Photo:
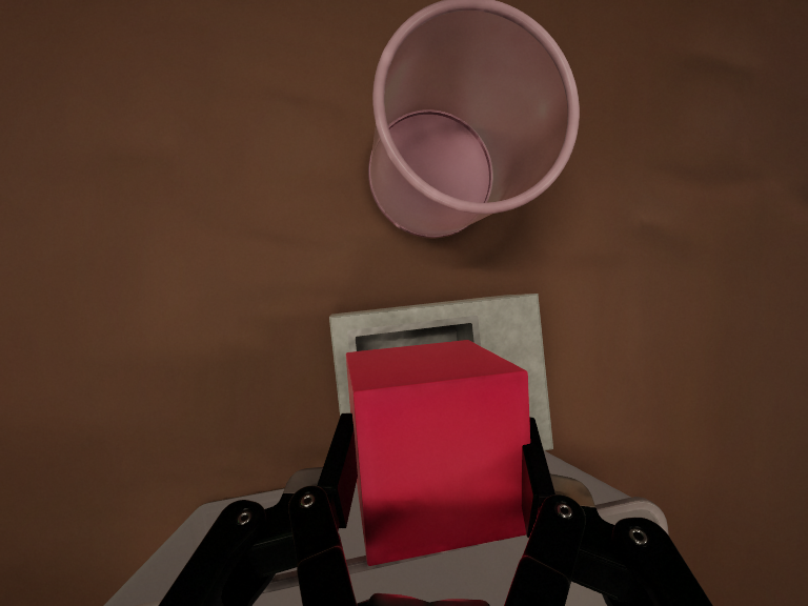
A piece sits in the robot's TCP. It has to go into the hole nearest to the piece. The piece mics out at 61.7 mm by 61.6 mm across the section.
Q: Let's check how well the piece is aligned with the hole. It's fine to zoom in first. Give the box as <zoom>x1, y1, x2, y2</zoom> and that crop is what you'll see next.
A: <zoom>250, 260, 500, 510</zoom>
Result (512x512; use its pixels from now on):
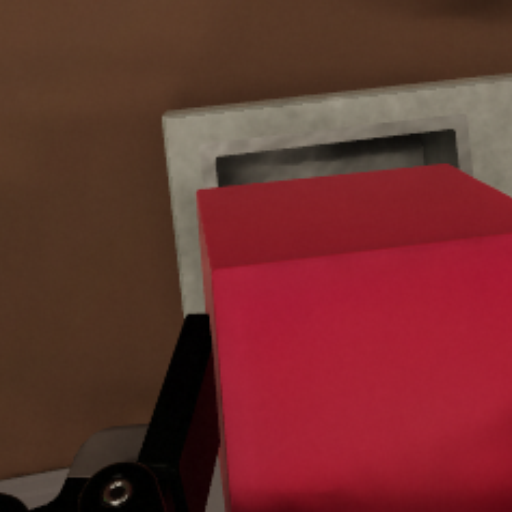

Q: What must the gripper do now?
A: Swing the piece's back end 4.9 degrees up in the image, pivoting on its leading end. Move the piece 0.74 cm right and 0.50 cm up in the image. Then slide it straight in.
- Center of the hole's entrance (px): (350, 263)
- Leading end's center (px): (333, 300)
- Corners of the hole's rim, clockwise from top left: (214, 156), (455, 128), (479, 364), (241, 403)
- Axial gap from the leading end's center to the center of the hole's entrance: 1.72 cm
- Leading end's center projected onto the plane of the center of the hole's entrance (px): (322, 283)
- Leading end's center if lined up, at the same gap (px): (363, 278)
